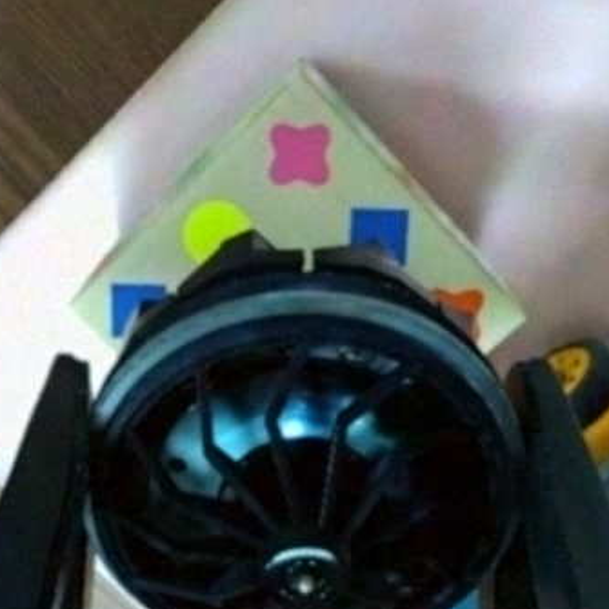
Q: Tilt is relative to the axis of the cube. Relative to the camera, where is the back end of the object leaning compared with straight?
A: Away from the camera

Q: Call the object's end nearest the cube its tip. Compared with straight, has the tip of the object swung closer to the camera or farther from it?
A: closer
